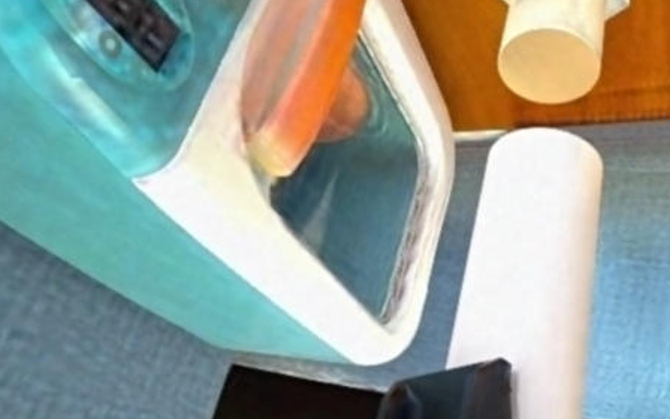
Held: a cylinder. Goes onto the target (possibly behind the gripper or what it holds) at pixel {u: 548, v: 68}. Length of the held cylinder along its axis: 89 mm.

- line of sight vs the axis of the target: 43.7°
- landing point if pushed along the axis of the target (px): [557, 73]
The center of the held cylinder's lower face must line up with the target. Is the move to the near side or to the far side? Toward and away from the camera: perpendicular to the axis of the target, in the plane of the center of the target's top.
near side
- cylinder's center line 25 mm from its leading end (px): [532, 246]
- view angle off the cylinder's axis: 53.3°
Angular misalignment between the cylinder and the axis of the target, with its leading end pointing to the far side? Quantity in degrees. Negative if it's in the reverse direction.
-1.1
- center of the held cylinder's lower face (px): [544, 164]
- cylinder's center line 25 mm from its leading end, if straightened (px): [532, 245]
